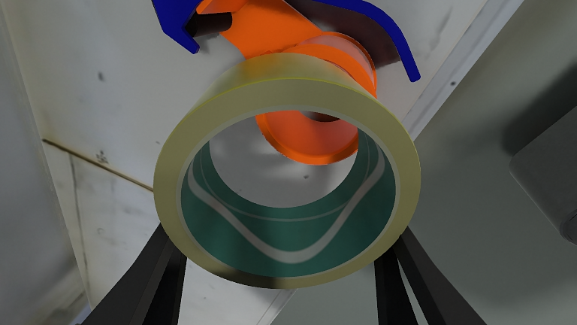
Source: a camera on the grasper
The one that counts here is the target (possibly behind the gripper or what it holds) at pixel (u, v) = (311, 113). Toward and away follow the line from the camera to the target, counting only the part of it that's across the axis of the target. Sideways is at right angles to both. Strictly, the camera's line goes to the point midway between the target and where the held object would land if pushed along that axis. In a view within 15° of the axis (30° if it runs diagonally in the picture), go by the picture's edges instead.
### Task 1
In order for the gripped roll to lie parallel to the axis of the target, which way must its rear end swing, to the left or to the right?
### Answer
left
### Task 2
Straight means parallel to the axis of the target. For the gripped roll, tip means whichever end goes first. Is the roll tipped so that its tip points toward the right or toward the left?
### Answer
Its tip points toward the left.
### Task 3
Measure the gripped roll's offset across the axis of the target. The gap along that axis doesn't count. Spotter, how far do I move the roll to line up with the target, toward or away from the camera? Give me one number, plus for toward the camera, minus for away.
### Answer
+11 mm
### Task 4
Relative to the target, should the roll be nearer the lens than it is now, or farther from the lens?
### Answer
Nearer
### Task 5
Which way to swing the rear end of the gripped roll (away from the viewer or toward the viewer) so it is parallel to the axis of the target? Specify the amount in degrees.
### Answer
9 degrees away
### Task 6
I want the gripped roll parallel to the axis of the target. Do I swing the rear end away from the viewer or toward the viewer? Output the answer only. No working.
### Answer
away
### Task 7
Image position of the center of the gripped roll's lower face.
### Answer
(284, 151)
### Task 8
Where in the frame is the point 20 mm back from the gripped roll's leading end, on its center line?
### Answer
(286, 172)
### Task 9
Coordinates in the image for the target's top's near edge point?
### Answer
(343, 52)
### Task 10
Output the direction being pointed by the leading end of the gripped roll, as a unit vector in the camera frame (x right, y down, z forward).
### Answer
[-0.05, -0.52, 0.85]
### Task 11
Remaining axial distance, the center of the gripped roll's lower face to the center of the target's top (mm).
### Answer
32 mm
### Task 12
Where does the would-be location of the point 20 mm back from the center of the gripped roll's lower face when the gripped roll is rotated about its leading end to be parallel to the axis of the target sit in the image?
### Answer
(273, 172)
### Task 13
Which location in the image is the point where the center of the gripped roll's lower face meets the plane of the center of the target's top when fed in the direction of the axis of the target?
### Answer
(299, 126)
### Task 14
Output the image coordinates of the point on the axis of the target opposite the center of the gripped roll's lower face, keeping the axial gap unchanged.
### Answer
(298, 137)
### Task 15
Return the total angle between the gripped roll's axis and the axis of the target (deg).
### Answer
18
